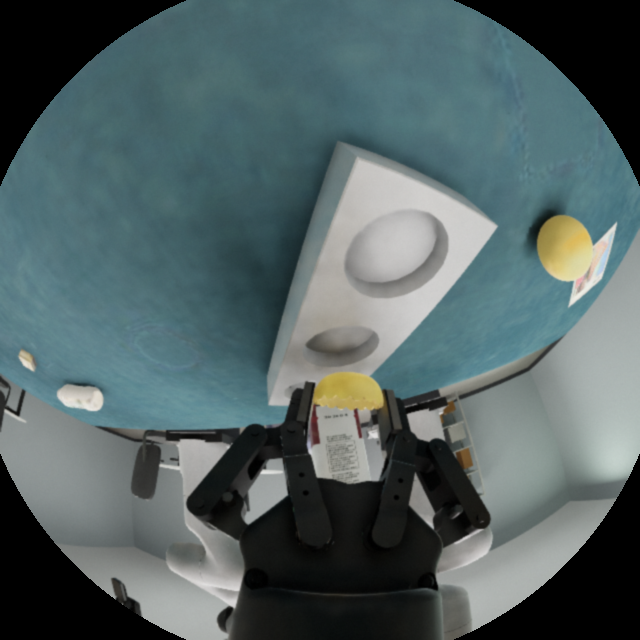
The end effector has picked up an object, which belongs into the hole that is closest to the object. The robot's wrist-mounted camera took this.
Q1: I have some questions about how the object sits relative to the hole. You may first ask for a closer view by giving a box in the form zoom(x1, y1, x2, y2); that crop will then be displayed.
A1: zoom(280, 300, 420, 440)
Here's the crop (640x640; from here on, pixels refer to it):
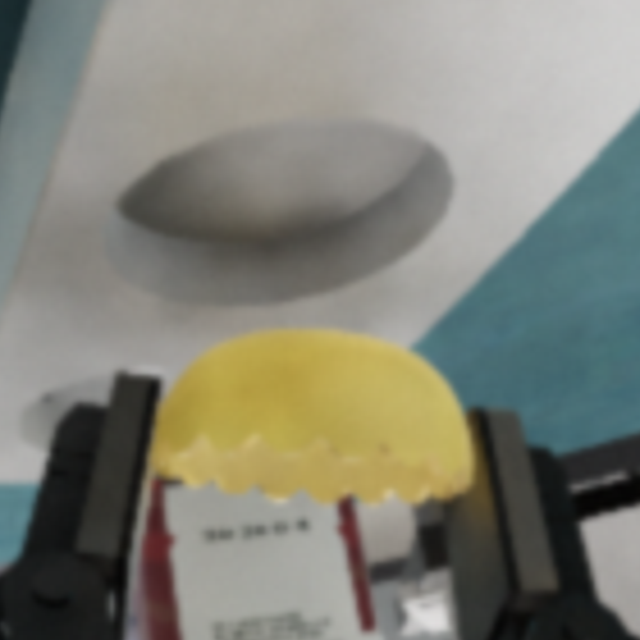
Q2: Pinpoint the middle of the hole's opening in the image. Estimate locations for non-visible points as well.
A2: (280, 224)
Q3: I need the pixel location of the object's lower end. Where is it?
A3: (319, 351)
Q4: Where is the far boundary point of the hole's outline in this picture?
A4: (297, 300)
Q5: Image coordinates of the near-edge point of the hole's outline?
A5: (258, 123)
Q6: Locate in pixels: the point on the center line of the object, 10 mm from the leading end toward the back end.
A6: (314, 416)
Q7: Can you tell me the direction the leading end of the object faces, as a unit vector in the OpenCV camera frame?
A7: [0.11, -0.87, 0.47]
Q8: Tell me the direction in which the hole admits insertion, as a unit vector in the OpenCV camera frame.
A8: [-0.13, -0.78, 0.61]
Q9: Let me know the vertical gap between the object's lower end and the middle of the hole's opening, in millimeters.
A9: 13
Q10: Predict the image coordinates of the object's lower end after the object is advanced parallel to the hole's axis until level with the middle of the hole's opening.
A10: (304, 278)
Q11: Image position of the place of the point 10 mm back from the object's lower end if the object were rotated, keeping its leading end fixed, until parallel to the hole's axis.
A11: (332, 413)
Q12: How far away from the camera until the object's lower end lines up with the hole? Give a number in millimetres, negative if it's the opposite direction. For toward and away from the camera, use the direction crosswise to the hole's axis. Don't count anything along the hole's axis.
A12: -18
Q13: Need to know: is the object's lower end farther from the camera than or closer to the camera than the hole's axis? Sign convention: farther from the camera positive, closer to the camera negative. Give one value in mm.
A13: 18
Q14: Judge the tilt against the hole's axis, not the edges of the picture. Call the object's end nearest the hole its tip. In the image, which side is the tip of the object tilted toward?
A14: Right
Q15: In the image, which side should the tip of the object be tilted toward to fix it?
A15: Left
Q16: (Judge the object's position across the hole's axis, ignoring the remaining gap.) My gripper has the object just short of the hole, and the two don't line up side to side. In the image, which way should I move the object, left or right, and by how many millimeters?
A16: Left, 2 mm
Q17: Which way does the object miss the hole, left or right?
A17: right
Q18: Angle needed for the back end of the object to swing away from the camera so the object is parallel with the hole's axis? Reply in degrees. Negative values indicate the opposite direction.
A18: -7
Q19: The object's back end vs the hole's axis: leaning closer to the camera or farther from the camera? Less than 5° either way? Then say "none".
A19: farther
